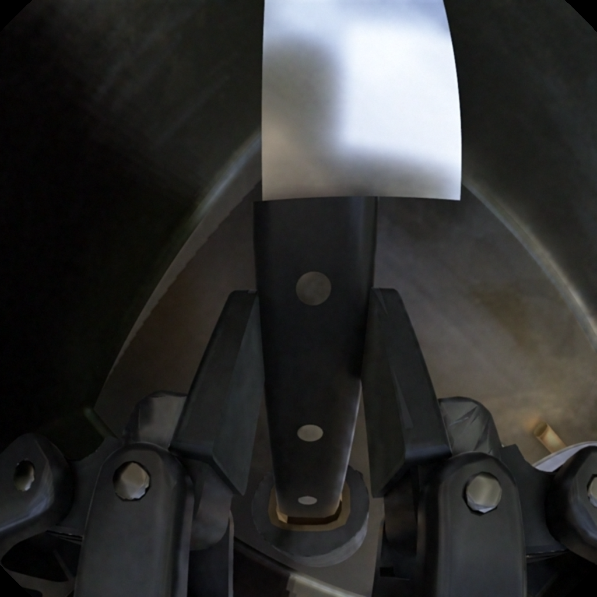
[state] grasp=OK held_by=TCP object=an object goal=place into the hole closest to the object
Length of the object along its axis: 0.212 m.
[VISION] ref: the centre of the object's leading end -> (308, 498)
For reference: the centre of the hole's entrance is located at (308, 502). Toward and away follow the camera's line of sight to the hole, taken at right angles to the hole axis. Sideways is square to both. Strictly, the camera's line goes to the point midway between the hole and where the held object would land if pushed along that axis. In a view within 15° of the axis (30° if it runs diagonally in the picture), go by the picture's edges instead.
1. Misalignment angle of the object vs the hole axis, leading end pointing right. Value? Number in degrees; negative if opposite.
-11

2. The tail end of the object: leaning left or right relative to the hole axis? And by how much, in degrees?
11° right

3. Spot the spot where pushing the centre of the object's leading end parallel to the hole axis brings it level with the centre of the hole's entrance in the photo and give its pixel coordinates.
(309, 501)

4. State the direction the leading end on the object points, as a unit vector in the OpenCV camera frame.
[0.02, 0.93, 0.35]

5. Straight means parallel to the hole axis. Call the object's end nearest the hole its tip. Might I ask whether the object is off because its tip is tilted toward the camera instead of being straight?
Yes

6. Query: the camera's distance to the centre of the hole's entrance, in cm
13.5 cm

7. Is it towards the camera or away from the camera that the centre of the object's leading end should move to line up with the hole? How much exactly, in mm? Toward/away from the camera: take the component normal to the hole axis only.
0.2 mm towards

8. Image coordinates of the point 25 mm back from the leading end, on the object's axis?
(308, 469)

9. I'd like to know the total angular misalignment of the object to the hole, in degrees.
11
